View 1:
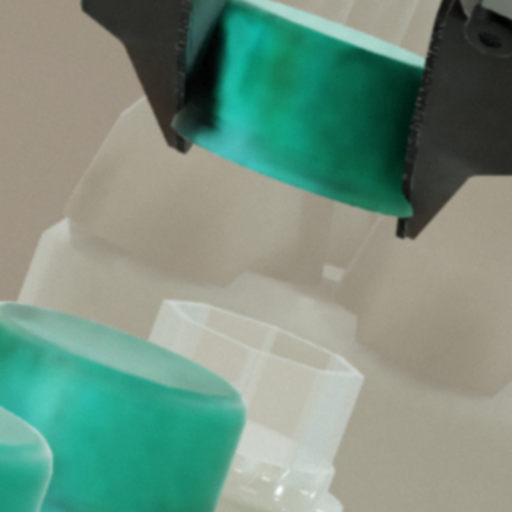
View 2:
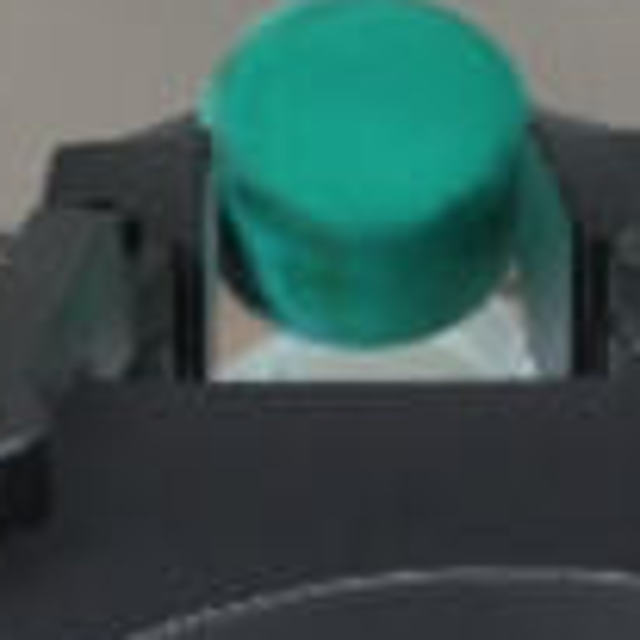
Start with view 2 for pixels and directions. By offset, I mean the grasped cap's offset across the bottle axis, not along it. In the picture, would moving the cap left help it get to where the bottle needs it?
No
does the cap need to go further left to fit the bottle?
no
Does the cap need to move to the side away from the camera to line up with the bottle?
No
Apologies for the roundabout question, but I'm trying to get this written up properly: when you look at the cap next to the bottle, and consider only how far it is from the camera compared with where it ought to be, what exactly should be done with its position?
Move it closer to the camera
